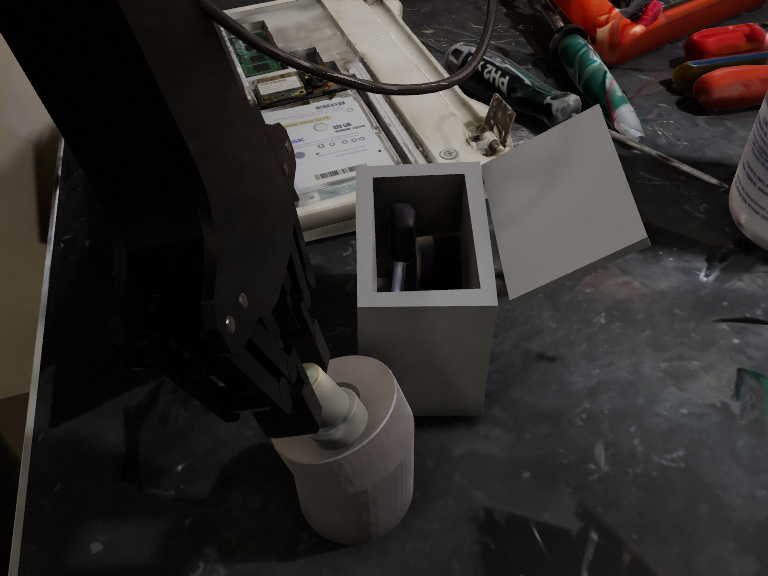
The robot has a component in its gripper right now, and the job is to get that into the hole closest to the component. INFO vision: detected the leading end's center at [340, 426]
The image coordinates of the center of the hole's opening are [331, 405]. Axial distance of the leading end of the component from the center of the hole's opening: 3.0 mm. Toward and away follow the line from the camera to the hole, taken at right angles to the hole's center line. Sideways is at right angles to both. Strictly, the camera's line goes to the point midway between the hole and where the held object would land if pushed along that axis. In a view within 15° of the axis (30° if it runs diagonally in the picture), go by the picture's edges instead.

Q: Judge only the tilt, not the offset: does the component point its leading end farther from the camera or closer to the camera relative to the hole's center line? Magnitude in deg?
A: Closer, 2°

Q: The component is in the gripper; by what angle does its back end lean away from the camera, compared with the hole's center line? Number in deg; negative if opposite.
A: 2

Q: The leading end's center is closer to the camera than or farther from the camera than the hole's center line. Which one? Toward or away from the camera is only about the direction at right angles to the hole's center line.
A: Closer

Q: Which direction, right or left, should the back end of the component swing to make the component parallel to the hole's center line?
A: Right
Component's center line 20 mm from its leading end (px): [313, 387]
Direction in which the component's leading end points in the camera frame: [0.40, 0.73, 0.55]
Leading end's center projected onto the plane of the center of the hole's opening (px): [344, 431]
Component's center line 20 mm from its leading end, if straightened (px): [317, 387]
